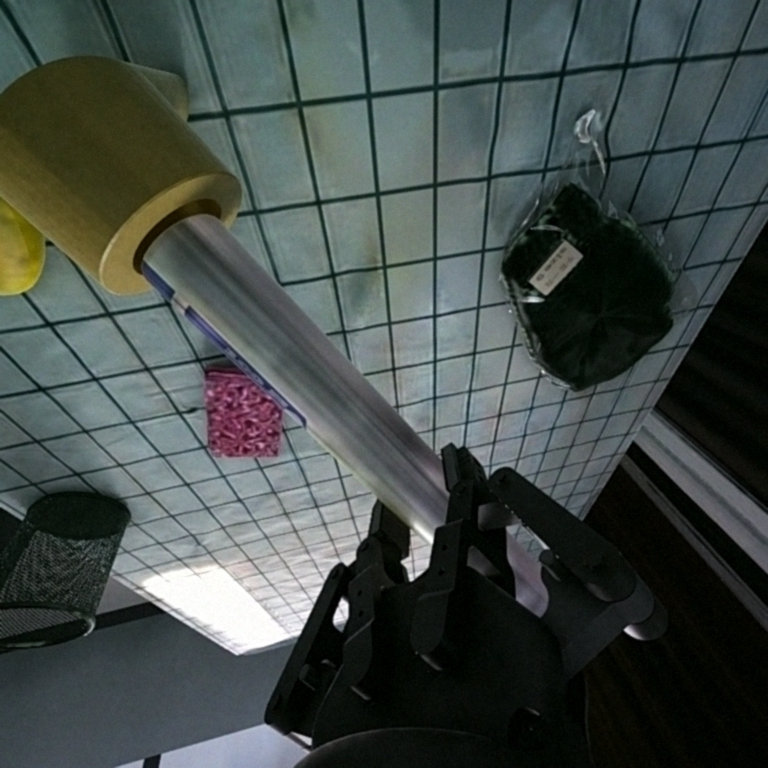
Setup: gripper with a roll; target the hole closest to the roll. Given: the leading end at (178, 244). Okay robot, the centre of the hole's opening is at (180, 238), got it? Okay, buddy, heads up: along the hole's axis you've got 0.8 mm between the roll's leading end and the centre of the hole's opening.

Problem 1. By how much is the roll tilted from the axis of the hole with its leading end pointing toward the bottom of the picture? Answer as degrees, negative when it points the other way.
-0.8
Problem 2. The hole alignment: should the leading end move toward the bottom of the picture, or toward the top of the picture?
Up
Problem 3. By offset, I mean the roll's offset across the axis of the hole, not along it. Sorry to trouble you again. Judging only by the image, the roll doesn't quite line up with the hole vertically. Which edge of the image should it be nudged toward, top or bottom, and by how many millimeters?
Top, 2.0 mm
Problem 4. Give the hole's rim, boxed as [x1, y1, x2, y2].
[132, 198, 221, 275]
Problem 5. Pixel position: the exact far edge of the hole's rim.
(194, 253)
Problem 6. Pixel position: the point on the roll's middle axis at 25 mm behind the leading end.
(225, 291)
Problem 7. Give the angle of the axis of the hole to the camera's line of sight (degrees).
69.1
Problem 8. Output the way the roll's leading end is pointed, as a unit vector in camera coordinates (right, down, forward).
[-0.65, -0.71, -0.26]
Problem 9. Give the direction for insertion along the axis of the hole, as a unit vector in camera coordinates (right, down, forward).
[-0.66, -0.70, -0.26]
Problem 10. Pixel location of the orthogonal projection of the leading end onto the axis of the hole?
(182, 240)
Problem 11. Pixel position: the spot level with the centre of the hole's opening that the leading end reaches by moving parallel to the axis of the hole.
(176, 242)
